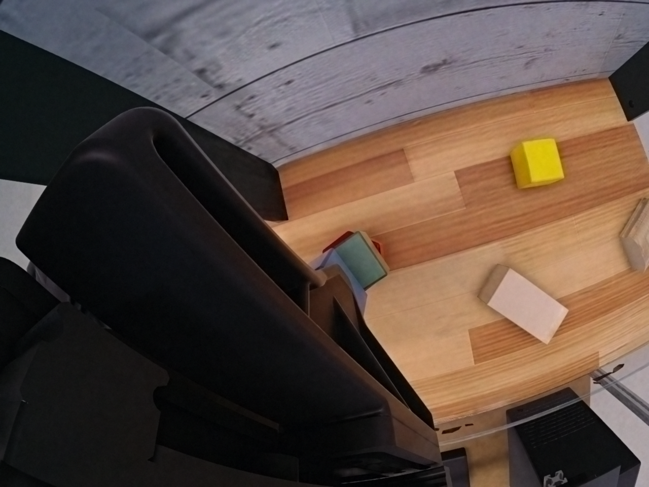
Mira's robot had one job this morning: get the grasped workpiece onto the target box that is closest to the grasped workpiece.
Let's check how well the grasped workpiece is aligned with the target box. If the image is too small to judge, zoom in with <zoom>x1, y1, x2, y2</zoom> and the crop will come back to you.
<zoom>240, 160, 400, 320</zoom>
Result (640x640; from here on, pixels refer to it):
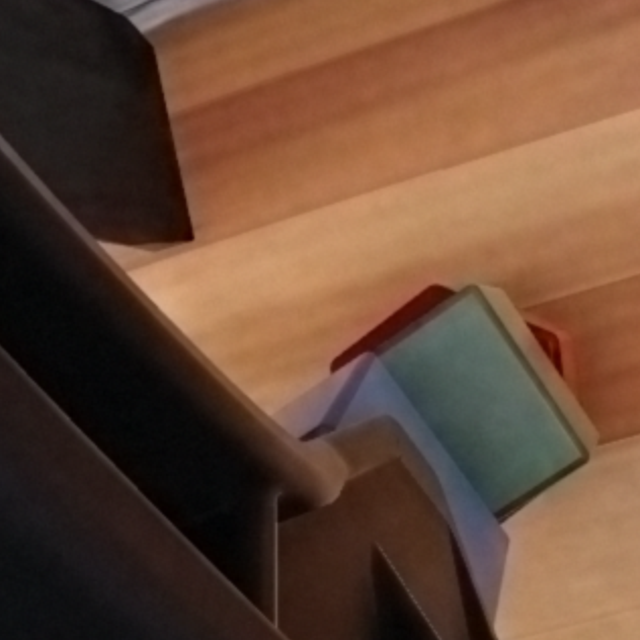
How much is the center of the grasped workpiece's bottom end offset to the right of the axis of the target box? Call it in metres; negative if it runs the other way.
-0.0094
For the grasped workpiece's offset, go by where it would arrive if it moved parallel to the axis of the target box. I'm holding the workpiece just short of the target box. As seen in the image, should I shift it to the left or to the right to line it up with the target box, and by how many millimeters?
To the right, 9.4 mm
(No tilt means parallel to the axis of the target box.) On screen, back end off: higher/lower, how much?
Lower, 15°
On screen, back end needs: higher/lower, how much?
Higher, 15°
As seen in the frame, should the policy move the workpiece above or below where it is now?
Above
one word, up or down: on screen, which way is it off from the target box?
down
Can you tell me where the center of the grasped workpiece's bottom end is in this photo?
[353, 502]
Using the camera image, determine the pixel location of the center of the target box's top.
[443, 429]
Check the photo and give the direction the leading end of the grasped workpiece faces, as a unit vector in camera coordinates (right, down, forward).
[0.19, -0.27, 0.94]
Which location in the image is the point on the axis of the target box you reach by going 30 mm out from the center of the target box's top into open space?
[398, 454]
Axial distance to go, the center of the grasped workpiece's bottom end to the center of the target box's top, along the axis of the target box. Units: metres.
Hard to tell from nearly end-on: roughly 0.0100 to 0.0280 m. A side view would help.
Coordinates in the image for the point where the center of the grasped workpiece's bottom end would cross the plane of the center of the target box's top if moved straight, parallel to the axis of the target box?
[375, 488]
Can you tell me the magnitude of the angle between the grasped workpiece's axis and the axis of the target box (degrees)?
15
